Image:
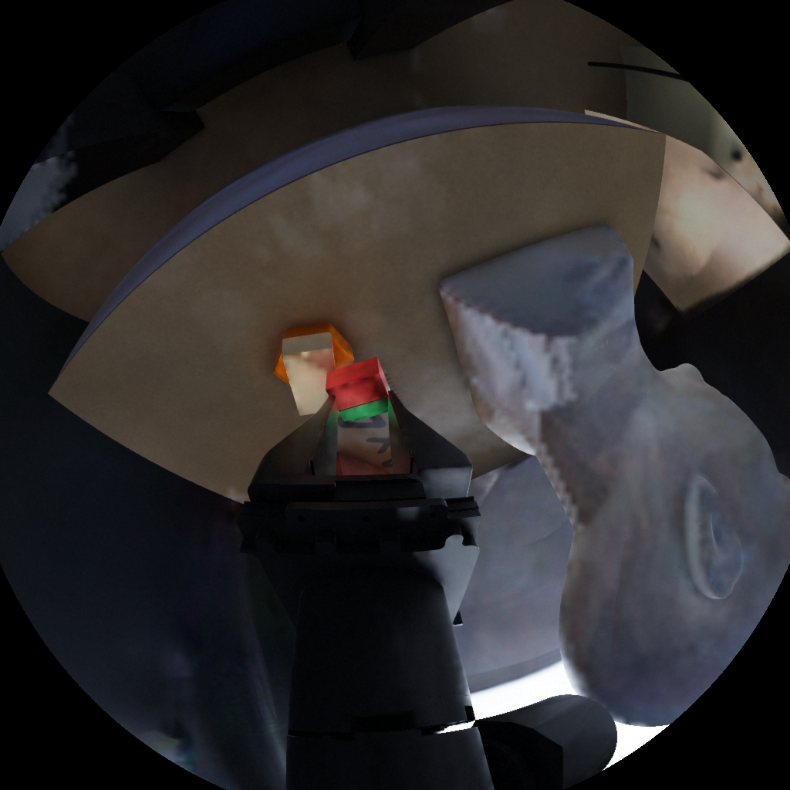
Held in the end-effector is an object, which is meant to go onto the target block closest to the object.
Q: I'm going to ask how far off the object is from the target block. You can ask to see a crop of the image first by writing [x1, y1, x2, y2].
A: [200, 260, 450, 510]
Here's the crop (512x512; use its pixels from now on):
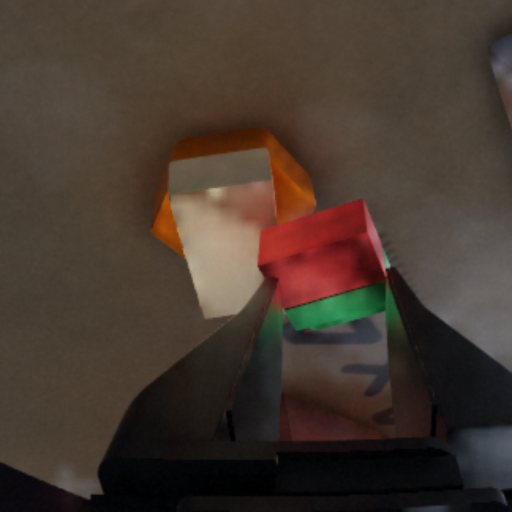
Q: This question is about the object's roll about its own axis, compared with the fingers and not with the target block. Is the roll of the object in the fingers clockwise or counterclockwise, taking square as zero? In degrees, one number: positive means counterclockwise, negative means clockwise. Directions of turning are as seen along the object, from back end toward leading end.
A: 18
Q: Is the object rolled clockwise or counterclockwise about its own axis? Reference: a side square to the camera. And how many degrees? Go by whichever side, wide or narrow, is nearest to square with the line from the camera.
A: 18° counterclockwise
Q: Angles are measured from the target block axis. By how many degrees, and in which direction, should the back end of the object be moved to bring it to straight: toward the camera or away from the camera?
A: 10°, away from the camera
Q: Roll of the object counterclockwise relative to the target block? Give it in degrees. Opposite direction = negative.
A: 18
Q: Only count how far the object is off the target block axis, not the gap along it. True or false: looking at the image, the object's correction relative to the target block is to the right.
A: False
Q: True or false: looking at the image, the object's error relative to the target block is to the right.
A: True
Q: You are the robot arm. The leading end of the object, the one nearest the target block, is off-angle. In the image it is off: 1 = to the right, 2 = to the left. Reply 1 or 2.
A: 1
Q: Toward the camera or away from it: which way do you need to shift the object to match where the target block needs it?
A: Away
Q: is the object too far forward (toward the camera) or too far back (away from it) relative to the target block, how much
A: too far forward, 2.2 mm
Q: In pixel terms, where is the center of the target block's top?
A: (233, 258)
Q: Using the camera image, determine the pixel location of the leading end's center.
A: (327, 249)
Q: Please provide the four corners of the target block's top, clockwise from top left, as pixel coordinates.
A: (166, 195), (273, 179), (288, 307), (204, 320)
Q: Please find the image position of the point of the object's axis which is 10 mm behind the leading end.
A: (328, 271)
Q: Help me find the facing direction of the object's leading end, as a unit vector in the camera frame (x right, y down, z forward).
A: [-0.12, -0.67, 0.74]
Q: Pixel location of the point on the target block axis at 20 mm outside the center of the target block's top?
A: (239, 311)
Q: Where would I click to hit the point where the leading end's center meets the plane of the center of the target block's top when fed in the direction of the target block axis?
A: (324, 237)
